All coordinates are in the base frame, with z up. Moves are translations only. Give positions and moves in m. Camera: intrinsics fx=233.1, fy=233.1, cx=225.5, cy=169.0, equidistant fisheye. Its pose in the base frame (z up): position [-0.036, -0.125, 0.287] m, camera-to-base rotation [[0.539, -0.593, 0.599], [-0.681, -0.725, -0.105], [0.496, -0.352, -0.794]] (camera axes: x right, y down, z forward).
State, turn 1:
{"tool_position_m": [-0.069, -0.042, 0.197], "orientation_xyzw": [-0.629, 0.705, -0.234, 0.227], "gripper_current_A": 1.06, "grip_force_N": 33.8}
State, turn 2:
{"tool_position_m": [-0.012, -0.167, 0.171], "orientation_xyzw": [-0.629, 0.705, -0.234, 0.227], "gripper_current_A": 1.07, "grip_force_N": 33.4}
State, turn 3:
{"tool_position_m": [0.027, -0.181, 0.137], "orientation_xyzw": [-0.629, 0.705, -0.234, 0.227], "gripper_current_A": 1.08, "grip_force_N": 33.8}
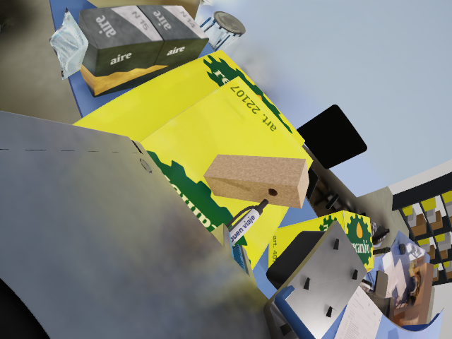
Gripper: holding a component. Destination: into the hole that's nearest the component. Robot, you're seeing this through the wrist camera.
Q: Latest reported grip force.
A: 33.8 N

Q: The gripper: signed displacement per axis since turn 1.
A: [0.096, -0.139, -0.060]
